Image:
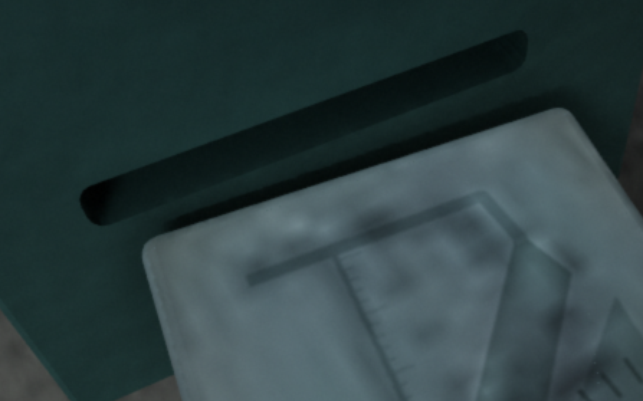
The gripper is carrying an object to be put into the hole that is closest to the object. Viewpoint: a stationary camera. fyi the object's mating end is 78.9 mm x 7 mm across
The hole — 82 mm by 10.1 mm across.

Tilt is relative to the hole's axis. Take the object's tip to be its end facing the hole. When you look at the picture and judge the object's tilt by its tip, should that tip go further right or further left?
The tip should go further left.
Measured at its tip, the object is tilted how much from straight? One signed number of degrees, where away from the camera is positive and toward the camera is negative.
-5.0°
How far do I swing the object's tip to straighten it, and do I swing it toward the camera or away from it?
5.0°, away from the camera
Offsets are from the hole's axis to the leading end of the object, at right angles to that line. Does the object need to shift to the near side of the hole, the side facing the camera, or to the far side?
near
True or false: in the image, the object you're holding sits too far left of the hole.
False
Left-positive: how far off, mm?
-1.9 mm
